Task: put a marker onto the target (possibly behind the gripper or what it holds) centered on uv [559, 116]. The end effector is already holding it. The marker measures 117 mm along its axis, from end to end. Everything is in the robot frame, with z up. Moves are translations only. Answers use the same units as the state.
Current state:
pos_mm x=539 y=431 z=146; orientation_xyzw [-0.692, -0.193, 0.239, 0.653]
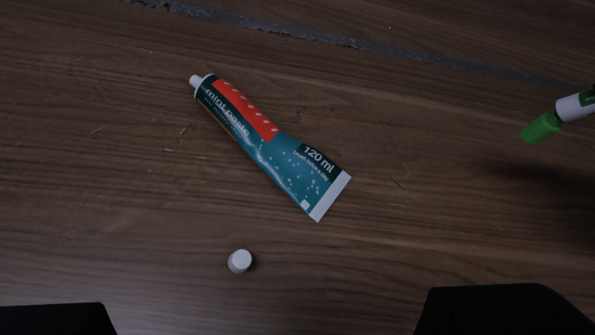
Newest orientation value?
[-0.692, -0.193, 0.239, 0.653]

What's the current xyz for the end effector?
x=539 y=431 z=146
